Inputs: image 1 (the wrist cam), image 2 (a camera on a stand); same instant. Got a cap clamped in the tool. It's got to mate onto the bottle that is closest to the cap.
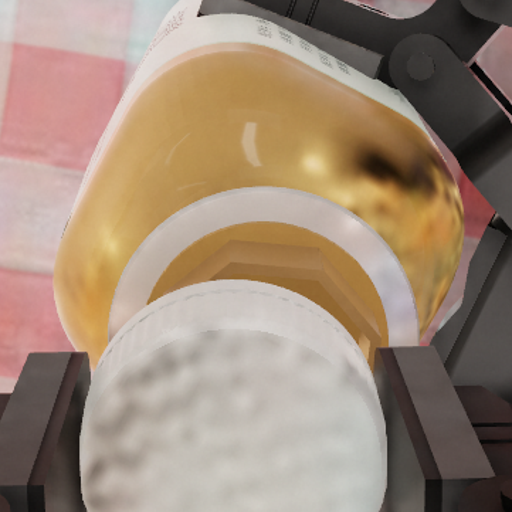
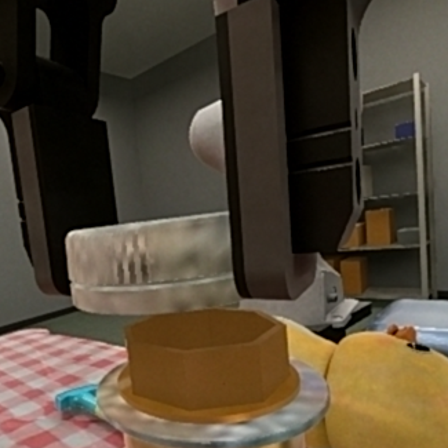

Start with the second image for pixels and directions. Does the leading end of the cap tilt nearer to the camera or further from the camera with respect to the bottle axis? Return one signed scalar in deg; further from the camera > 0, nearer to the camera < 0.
0
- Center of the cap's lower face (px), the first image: (232, 418)
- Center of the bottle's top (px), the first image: (265, 372)
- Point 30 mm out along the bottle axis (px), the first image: (273, 484)
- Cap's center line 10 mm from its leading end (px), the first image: (233, 455)
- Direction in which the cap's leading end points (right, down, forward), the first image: [0.00, -0.19, 0.98]
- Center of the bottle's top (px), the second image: (197, 325)
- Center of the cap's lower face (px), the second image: (166, 291)
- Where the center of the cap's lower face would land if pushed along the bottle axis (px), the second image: (170, 327)
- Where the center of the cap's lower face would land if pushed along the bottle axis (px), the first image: (232, 394)
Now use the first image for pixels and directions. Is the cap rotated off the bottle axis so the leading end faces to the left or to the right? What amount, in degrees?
0 degrees
